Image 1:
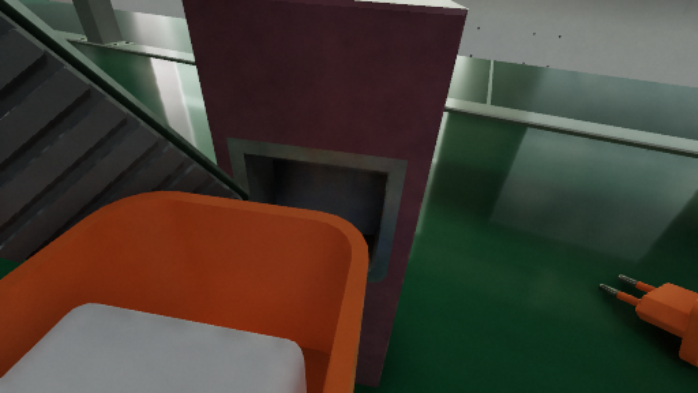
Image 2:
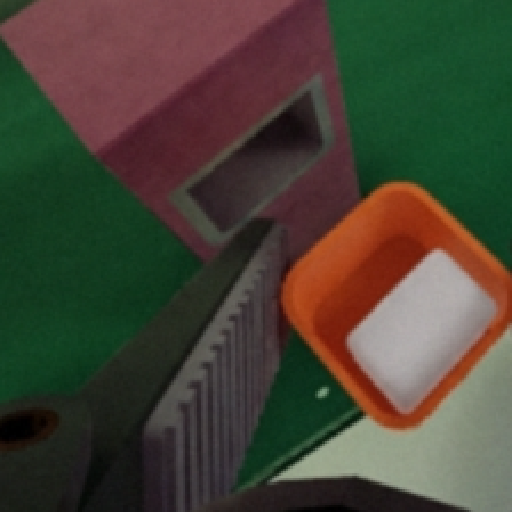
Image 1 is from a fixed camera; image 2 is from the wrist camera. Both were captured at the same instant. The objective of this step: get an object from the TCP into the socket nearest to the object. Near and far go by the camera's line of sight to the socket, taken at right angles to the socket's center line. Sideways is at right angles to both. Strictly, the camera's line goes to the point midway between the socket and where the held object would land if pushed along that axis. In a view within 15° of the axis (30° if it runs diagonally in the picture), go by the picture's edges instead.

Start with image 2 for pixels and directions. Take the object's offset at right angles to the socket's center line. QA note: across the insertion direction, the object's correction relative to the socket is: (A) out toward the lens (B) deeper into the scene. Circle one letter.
B
